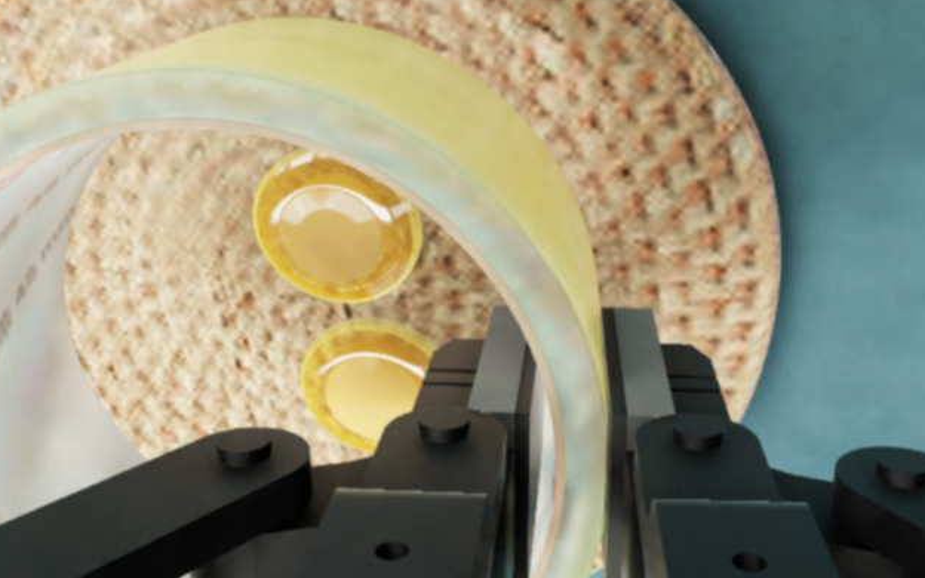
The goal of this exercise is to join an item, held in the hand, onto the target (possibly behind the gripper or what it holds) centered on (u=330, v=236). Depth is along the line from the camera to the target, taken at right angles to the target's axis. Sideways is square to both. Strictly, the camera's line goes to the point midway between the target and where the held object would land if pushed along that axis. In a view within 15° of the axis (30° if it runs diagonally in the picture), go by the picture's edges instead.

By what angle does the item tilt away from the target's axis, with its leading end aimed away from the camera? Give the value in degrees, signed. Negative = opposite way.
14
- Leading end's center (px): [311, 308]
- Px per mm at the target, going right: 5.8
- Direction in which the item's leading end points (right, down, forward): [0.03, -0.29, 0.96]
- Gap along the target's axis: 23 mm
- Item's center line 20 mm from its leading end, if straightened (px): [266, 381]
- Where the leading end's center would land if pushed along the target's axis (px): [353, 239]
